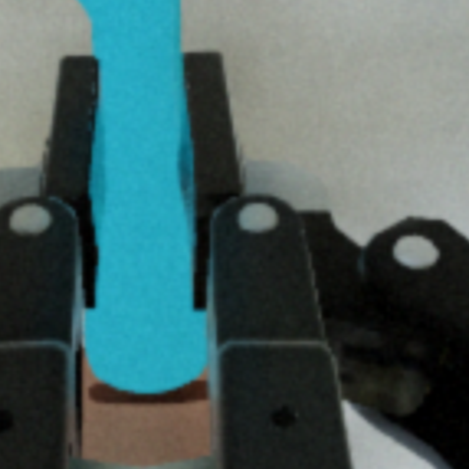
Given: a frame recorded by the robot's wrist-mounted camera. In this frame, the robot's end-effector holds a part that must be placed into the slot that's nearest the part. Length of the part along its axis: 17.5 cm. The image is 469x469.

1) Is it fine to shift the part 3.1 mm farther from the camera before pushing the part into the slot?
Not yet. Tilt the part's rear end 14 degrees farther from the camera, pivoting on its leading end. Then make that move, and guide it straight in.
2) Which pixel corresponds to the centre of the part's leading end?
[149, 385]
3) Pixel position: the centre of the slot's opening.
[151, 392]
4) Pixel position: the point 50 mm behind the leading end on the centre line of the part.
[142, 210]
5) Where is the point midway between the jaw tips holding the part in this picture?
[144, 99]
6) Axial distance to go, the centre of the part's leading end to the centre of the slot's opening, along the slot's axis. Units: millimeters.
4.7 mm
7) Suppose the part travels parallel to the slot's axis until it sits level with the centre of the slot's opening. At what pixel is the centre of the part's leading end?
[149, 403]
